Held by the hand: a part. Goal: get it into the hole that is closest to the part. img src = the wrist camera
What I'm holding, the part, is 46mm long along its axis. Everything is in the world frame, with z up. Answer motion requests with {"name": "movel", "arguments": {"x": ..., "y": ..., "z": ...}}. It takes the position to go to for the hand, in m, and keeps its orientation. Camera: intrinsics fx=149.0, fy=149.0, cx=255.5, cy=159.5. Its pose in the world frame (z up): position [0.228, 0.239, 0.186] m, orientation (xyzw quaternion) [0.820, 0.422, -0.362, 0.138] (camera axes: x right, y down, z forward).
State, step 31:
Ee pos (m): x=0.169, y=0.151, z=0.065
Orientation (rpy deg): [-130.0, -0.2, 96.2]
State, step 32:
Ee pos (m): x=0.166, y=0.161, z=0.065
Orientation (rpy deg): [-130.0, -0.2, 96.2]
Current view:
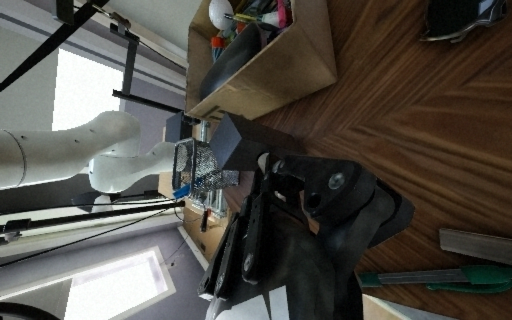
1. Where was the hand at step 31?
x=0.169, y=0.151, z=0.065
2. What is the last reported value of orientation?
[-130.0, -0.2, 96.2]
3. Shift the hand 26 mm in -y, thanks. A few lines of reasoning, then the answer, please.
Now at x=0.166, y=0.161, z=0.065
Move by x=0.000, y=-0.026, z=0.000
x: 0.166 + 0.000 = 0.166
y: 0.161 - 0.026 = 0.135
z: 0.065 + 0.000 = 0.065
=> {"name": "movel", "arguments": {"x": 0.166, "y": 0.135, "z": 0.065}}
